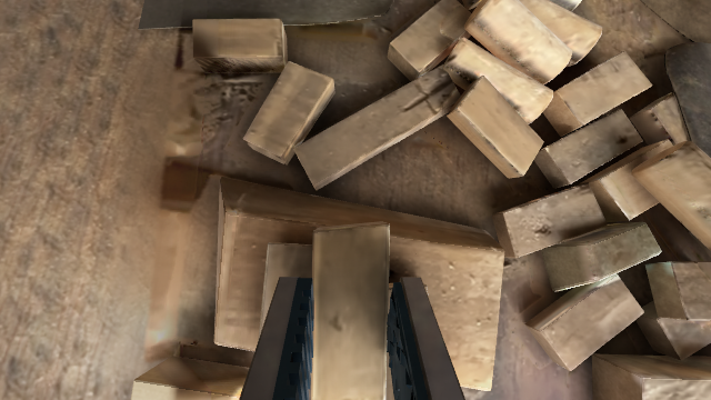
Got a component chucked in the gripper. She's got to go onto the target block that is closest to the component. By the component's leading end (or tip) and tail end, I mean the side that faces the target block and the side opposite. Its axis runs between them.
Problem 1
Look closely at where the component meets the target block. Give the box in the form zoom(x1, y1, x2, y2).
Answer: zoom(200, 90, 510, 400)
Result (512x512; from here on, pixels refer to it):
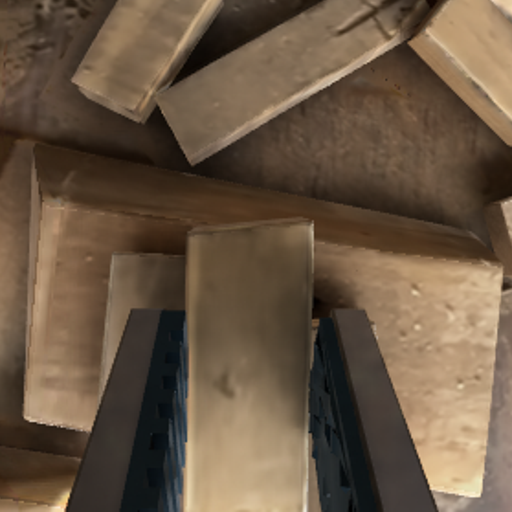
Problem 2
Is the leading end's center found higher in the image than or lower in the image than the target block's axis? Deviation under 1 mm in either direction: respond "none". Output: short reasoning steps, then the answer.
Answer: Leading end at (246, 346), target block at (157, 356)
Gap along the axis ≈ 6.0 mm
Pushed straight on, it lands at (246, 340)
Its miss has a component of 15.6 px toward the top of the picture
Scale that way ≈ 4.84 px/mm
Offset = 15.6 / 4.84 = 3.2 mm
Answer: higher
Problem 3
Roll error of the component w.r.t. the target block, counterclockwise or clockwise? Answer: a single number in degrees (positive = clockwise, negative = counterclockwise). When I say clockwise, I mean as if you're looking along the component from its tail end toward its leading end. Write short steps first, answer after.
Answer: Across its leading end, its midline runs from (190, 345) to (301, 346)
Matched to the target block, that would run from (190, 343) to (301, 348)
So it's rolled about 2° counterclockwise
Answer: -2
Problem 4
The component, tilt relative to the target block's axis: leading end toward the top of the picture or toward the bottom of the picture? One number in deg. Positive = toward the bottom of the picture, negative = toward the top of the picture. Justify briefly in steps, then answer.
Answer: Leading end at (246, 346)
10 mm back along its center line: (247, 365)
If it were straight, that would be at (246, 357)
The difference has a component of 8.9 px toward the bottom of the picture
At about 5.8 px/mm, that's 8.9 / 5.8 = 1.5 mm
Its tail end leans asin(1.5 / 10) = 9° that way, so its leading end points toward the top of the picture
Answer: -9
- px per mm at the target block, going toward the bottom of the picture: 4.9
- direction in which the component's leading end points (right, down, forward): [-0.04, 0.02, 1.00]
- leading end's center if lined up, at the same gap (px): (151, 363)
